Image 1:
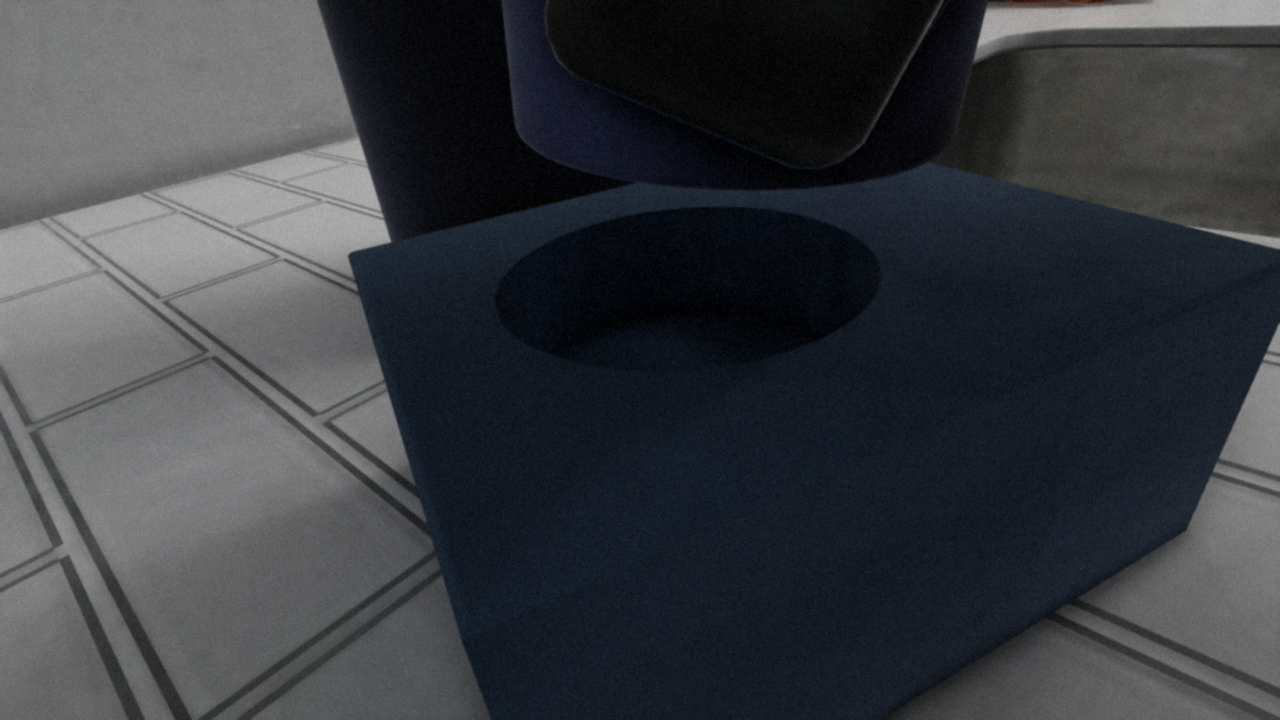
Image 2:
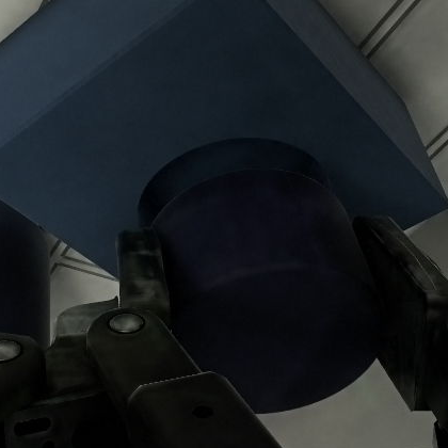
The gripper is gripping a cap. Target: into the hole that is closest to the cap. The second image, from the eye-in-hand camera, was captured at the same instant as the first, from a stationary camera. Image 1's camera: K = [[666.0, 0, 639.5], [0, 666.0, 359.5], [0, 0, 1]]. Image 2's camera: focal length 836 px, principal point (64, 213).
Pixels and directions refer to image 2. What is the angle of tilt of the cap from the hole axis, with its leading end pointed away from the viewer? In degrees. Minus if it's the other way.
5
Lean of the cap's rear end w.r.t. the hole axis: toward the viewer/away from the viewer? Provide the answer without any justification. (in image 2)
Toward
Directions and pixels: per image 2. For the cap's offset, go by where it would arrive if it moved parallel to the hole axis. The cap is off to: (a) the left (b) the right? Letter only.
b
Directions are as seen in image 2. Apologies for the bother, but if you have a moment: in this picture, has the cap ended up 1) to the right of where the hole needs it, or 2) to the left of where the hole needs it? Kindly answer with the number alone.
1
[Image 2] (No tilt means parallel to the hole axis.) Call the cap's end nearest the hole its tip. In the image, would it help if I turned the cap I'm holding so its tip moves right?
Yes
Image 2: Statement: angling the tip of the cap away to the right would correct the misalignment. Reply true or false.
true
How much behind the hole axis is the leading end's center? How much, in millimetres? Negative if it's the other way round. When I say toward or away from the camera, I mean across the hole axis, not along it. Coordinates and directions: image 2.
-5.6
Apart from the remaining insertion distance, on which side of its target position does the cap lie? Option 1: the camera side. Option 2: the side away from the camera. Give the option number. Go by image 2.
1
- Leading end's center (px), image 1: (727, 125)
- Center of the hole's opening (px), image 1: (682, 269)
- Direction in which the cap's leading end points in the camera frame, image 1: [0.01, 0.84, 0.54]
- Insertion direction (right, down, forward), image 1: [0.10, 0.85, 0.52]
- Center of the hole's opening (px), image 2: (233, 209)
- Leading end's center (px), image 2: (244, 246)
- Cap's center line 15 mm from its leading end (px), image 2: (257, 299)
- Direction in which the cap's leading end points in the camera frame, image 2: [-0.01, -0.66, 0.75]
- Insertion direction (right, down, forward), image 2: [-0.01, -0.73, 0.68]
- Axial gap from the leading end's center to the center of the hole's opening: 15.8 mm
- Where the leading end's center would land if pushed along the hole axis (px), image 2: (233, 192)
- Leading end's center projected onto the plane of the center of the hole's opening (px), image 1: (731, 268)
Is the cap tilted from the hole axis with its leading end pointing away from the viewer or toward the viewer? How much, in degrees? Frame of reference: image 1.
1° away
